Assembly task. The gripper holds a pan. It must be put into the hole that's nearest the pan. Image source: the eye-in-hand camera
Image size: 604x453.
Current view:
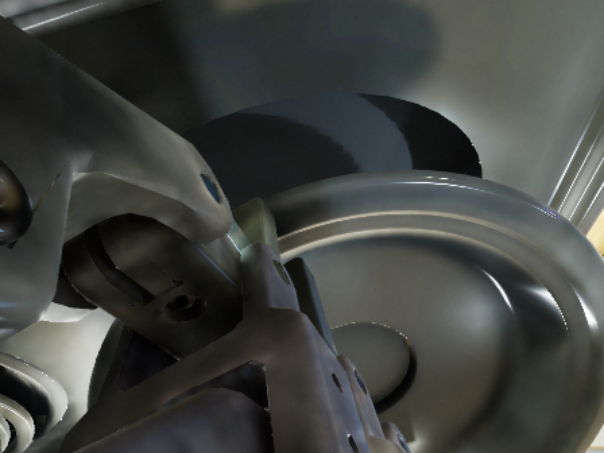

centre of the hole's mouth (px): [295, 253]
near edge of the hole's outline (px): [243, 101]
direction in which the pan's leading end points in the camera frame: [-0.16, -0.52, 0.84]
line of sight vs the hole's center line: 57°
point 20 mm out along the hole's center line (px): [306, 293]
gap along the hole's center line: 51.8 mm
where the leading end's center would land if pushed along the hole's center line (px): [317, 260]
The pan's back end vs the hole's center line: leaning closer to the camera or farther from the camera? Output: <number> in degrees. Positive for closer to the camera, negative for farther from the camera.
27
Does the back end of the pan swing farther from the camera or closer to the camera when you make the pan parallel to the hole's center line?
farther
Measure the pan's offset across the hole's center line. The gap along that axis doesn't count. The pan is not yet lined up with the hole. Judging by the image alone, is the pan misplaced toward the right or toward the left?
Toward the right
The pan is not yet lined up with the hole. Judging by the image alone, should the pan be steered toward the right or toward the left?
Toward the left
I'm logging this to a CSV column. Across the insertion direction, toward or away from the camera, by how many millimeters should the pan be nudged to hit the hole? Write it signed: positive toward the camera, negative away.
11.0
